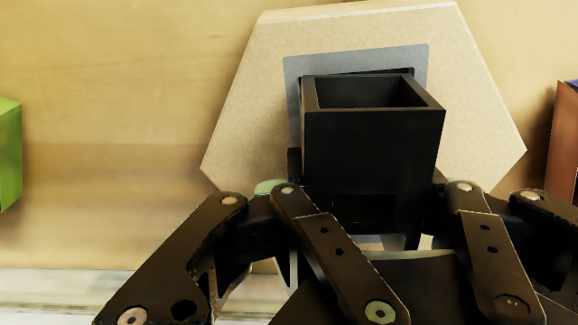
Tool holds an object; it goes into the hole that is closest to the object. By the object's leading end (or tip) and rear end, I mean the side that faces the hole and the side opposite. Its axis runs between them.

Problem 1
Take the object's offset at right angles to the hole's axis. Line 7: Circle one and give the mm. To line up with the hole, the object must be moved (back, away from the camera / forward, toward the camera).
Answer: Back, away from the camera, 2.5 mm

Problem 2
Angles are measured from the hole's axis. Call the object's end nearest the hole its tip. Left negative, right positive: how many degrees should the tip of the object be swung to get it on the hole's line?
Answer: 4°

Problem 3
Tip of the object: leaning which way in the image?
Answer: Left

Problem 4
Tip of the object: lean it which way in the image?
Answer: Right

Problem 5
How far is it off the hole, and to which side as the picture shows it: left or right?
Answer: 3.2 mm to the left

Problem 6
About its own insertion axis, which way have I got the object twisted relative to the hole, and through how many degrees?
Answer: Clockwise, through 5 degrees.

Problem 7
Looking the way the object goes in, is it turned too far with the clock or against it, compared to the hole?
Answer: With it

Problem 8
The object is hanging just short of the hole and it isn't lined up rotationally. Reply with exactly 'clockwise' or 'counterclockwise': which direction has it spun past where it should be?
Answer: clockwise
